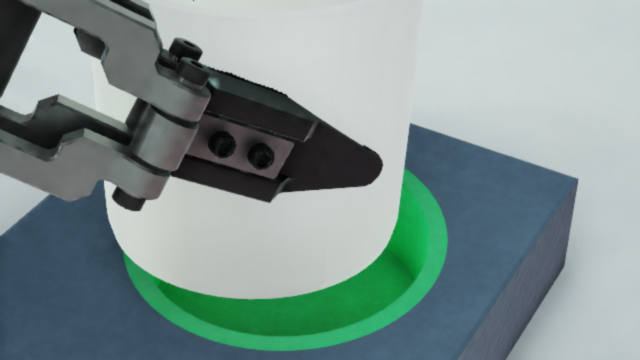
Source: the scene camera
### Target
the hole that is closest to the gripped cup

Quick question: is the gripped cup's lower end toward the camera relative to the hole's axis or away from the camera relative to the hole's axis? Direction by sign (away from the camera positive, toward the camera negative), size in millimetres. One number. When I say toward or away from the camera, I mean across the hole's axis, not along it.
-6.1

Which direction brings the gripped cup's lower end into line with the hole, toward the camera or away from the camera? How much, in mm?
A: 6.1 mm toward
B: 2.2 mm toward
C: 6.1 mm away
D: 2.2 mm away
C

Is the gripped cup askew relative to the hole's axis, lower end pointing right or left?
Left

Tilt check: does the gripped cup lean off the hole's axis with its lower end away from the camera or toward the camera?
Toward

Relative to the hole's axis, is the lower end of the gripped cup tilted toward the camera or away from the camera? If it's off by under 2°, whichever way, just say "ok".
Toward
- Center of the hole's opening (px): (285, 232)
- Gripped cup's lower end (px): (253, 215)
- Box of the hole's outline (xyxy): [141, 144, 429, 336]
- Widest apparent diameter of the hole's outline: 288 px
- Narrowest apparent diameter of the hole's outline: 190 px
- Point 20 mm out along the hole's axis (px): (283, 175)
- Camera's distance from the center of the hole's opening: 34.3 cm
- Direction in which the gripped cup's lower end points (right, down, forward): [-0.04, 0.84, 0.54]
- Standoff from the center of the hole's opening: 11.5 mm
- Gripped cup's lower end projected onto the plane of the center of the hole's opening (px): (255, 247)
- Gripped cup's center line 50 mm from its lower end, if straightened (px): (246, 57)
